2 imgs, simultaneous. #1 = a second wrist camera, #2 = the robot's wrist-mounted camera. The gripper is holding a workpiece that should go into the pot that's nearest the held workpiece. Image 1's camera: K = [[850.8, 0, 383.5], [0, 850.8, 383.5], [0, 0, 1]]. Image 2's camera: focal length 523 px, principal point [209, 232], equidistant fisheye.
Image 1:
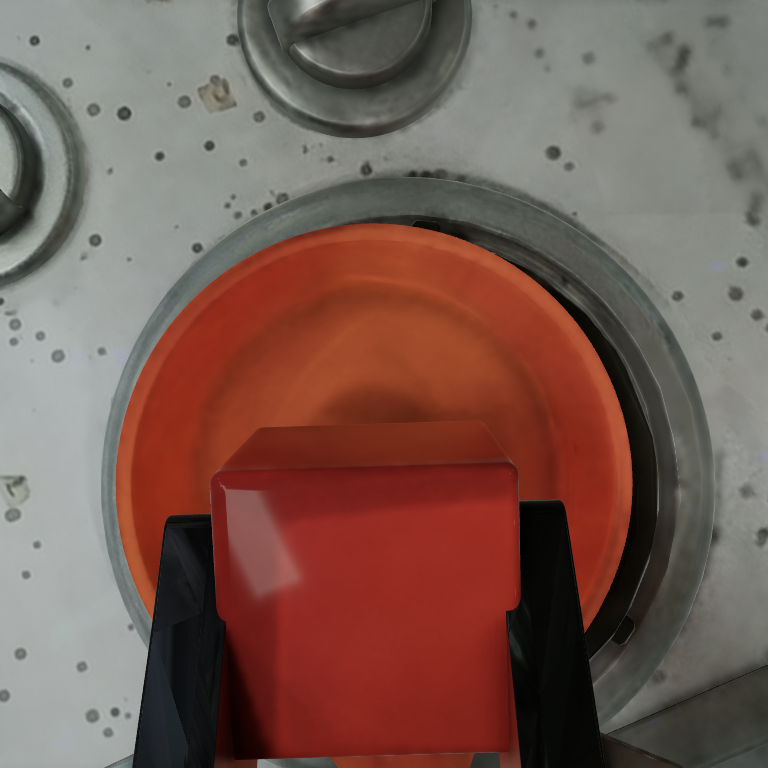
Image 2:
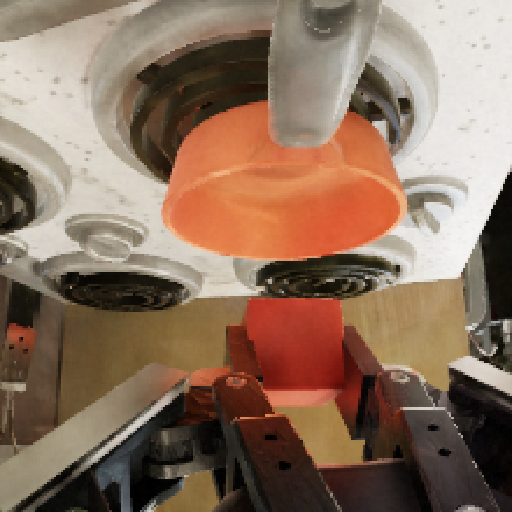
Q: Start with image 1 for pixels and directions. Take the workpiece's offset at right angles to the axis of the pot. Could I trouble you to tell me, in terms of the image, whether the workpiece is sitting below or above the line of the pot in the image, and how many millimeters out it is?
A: Below, 3 mm
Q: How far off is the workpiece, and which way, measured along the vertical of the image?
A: 3 mm toward the bottom
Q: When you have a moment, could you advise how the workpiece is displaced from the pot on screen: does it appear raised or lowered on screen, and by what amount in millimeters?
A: Lowered, 3 mm
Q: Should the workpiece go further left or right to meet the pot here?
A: left
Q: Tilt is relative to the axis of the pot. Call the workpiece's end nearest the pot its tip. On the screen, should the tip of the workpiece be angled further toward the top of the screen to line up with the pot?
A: No
